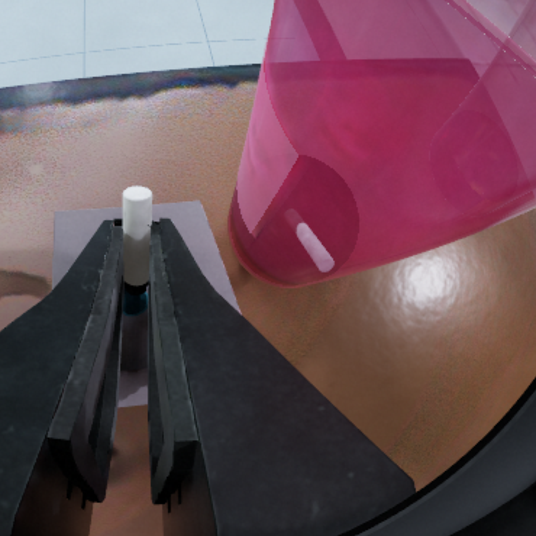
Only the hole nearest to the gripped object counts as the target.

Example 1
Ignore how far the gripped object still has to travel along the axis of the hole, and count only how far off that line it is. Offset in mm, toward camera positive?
1.8 mm

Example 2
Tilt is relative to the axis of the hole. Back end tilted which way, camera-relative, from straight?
Away from the camera.
